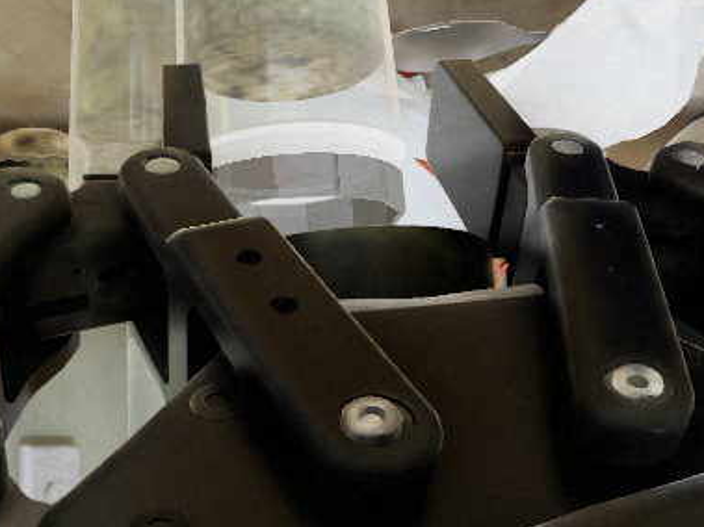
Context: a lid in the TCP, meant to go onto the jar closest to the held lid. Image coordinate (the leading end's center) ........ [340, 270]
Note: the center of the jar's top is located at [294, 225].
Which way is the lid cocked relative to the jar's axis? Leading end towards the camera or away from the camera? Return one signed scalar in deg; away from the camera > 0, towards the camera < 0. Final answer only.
3
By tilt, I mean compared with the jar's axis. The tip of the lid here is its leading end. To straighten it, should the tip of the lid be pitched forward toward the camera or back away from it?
The tip should be pitched forward toward the camera.
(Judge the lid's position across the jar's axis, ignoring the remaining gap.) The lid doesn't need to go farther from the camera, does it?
Yes, it does.
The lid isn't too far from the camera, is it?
No, it isn't.
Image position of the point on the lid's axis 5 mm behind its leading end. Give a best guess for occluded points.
[342, 299]
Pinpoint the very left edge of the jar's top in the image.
[185, 233]
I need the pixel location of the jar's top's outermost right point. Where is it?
[404, 214]
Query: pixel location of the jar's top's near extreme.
[290, 196]
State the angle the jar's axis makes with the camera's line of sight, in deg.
76°
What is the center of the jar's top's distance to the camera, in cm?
18.7 cm
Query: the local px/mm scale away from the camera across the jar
1.2
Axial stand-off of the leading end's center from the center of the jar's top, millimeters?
15.4 mm
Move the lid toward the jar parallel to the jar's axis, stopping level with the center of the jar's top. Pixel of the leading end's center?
[332, 182]
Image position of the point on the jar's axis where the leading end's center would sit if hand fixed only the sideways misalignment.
[299, 300]
